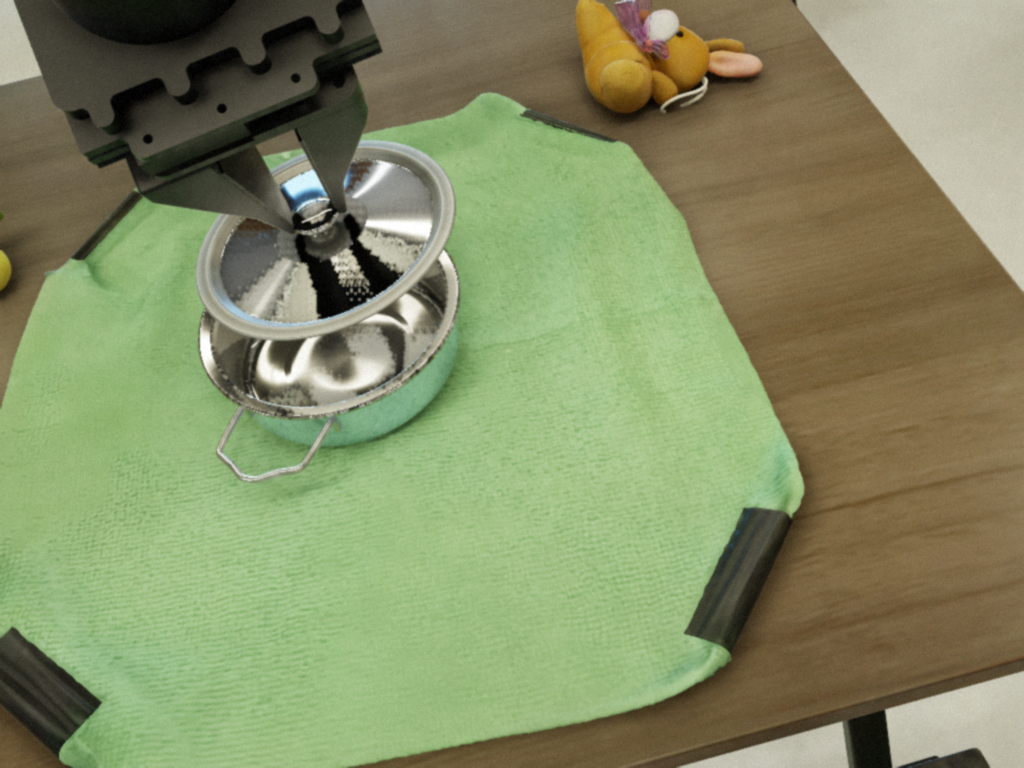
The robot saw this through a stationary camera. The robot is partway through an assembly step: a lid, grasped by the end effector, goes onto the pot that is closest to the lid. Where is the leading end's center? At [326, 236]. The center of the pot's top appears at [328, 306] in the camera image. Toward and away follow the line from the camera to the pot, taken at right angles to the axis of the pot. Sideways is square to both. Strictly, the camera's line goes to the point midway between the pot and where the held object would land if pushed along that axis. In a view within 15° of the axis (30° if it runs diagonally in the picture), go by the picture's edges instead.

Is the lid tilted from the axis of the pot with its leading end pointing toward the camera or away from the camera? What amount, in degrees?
Toward, 2°
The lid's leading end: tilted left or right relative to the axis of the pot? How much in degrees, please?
Right, 5°
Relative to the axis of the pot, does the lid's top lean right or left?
Left
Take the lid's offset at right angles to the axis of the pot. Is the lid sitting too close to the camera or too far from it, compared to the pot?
Too far
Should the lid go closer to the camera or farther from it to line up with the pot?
Closer
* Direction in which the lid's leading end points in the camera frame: [0.22, 0.58, 0.78]
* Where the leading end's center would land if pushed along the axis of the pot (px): [343, 277]
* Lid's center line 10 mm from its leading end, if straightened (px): [317, 216]
